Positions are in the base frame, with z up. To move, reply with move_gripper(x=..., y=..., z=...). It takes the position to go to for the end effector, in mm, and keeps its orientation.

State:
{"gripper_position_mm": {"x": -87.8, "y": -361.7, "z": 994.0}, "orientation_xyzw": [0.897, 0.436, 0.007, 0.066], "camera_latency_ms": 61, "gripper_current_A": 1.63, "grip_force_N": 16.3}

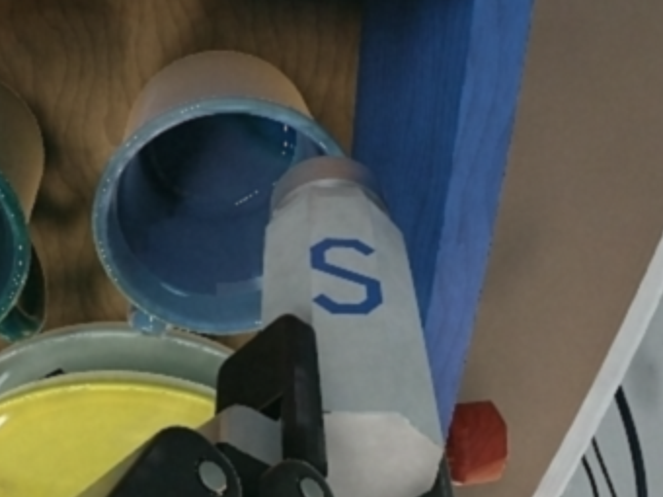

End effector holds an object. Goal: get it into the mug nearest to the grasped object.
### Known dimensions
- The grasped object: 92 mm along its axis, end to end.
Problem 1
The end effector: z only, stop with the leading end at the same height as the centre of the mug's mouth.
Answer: move_gripper(x=-87.8, y=-361.7, z=991.2)
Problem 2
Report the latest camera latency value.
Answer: 61 ms
